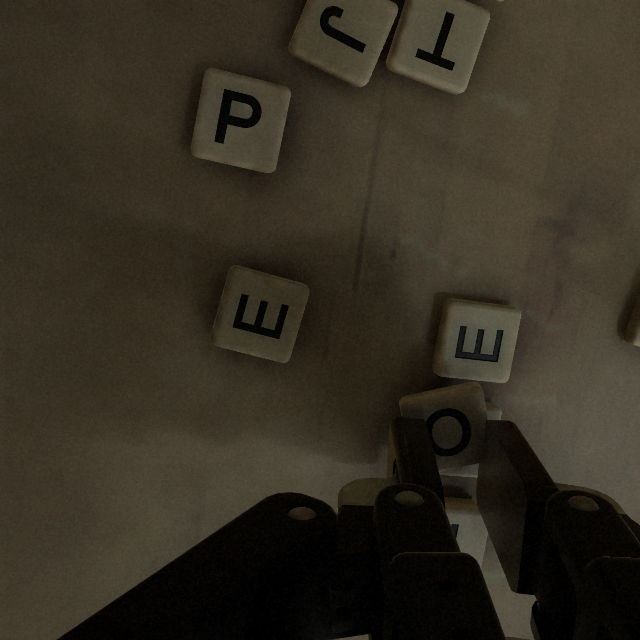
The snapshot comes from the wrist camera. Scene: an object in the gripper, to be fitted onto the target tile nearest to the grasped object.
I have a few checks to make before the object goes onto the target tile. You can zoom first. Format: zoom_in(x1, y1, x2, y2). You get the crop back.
zoom_in(330, 270, 580, 520)
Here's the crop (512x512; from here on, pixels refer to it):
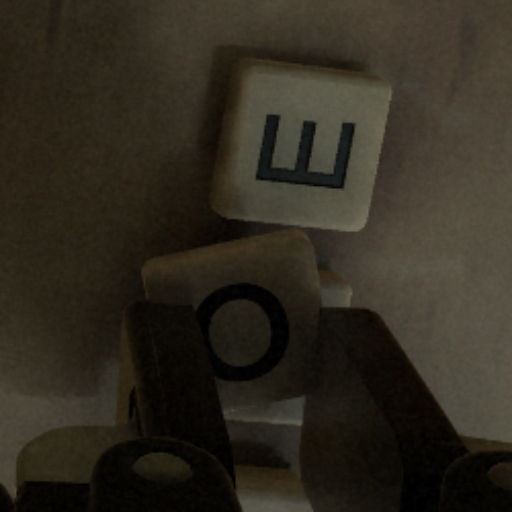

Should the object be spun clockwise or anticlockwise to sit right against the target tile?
clockwise

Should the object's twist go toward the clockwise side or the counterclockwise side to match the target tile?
clockwise

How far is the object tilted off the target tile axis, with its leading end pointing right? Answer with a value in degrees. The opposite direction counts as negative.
+7

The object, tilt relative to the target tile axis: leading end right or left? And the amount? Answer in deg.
7° right

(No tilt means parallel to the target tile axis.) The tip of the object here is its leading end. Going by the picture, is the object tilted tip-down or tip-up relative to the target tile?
tip-up

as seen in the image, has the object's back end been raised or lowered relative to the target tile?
it's been lowered.

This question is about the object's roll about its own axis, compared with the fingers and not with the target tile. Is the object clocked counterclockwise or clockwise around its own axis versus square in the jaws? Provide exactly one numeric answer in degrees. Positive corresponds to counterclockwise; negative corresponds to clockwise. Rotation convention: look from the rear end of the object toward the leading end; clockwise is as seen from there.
+14

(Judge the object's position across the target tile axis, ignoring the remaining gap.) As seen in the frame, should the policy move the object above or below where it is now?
Below

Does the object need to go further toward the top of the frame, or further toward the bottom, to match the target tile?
Further toward the bottom
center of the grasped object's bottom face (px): (235, 318)
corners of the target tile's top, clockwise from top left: (207, 266), (357, 281), (329, 430), (180, 419)
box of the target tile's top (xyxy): [180, 266, 357, 430]
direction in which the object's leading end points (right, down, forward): [-0.04, -0.25, 0.97]
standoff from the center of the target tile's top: 7.1 mm
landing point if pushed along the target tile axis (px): (215, 299)
